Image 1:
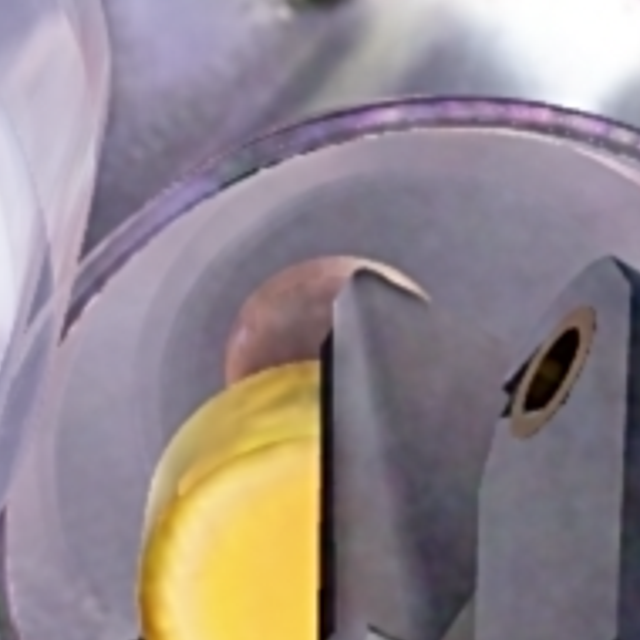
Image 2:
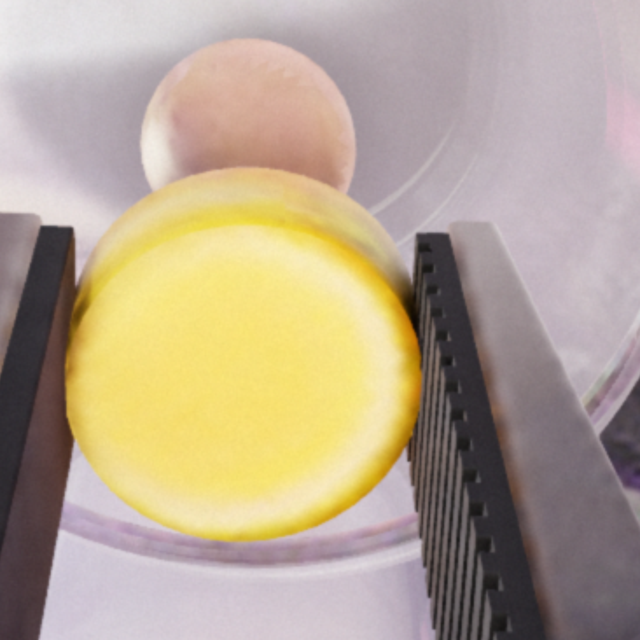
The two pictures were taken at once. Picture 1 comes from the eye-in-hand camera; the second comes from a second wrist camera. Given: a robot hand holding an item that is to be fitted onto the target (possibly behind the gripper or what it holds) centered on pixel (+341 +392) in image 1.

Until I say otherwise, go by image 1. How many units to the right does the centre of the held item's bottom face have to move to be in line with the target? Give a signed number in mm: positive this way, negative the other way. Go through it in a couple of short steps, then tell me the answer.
Leading end at (323, 523), target at (341, 392)
Gap along the axis ≈ 31.7 mm
Pushed straight on, it lands at (314, 394)
Its miss has a component of 27.1 px to the left
Scale that way ≈ 9.47 px/mm
Offset = 27.1 / 9.47 = 2.9 mm
So: 2.9
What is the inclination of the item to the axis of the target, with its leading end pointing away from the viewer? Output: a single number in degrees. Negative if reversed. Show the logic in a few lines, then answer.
Leading end at (323, 523)
10 mm back along its center line: (329, 580)
If it were straight, that would be at (326, 574)
The difference has a component of 6.2 px away from the viewer
At about 10.67 px/mm, that's 6.2 / 10.67 = 0.6 mm
Its back end leans asin(0.6 / 10) = 3° that way, so its leading end points toward the viewer
So: -3
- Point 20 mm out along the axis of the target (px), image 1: (349, 467)
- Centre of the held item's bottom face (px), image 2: (244, 321)
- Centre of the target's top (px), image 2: (247, 172)
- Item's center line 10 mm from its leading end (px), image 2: (241, 366)
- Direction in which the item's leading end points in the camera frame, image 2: [0.00, -0.38, 0.93]
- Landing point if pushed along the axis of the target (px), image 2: (261, 192)
